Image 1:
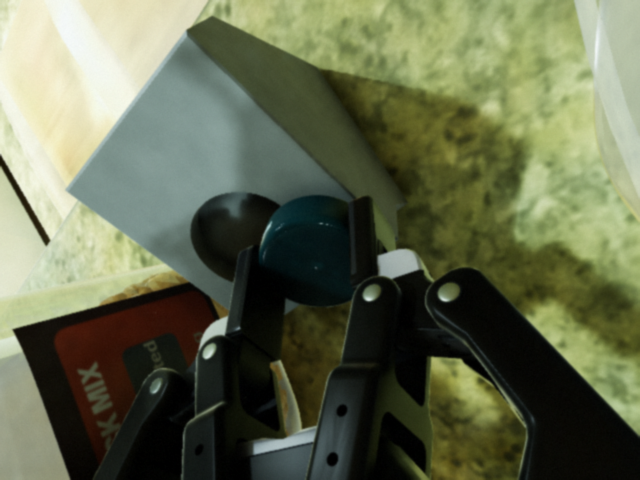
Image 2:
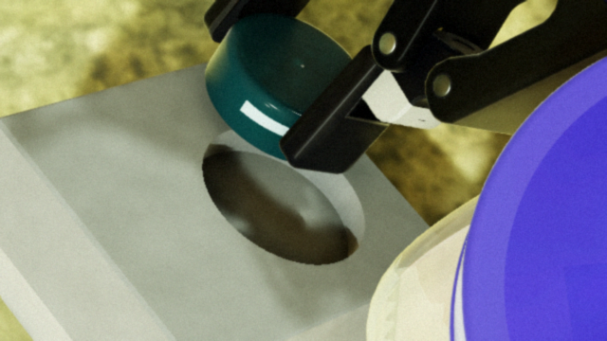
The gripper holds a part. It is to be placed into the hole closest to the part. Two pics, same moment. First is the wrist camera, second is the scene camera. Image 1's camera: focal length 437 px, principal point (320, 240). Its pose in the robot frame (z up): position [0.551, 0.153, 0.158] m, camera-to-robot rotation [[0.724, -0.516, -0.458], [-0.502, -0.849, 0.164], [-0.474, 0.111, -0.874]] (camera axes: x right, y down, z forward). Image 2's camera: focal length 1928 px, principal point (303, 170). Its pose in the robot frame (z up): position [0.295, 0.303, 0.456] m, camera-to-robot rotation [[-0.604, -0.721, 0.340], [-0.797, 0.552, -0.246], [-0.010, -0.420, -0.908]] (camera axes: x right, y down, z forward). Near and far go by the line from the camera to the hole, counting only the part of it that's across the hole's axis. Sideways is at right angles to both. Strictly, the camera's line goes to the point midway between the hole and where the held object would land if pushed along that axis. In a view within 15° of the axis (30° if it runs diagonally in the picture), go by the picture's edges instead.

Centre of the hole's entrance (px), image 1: (247, 243)
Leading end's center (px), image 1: (320, 242)
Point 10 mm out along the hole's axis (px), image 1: (241, 259)
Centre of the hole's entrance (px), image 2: (284, 194)
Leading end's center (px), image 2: (275, 105)
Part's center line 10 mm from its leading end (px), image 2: (294, 78)
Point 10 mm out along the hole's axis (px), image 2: (303, 167)
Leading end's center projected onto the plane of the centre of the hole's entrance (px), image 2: (270, 113)
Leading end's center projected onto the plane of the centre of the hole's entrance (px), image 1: (321, 237)
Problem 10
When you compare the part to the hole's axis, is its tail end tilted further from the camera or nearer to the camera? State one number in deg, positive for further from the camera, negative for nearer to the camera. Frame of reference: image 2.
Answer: 1
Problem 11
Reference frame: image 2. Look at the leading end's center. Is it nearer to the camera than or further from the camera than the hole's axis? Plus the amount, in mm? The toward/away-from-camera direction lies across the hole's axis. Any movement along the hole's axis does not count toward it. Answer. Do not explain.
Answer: 24.8 mm further
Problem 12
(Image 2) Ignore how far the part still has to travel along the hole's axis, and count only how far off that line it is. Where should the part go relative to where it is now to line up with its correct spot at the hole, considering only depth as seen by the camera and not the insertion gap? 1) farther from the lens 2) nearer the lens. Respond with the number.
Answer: 2
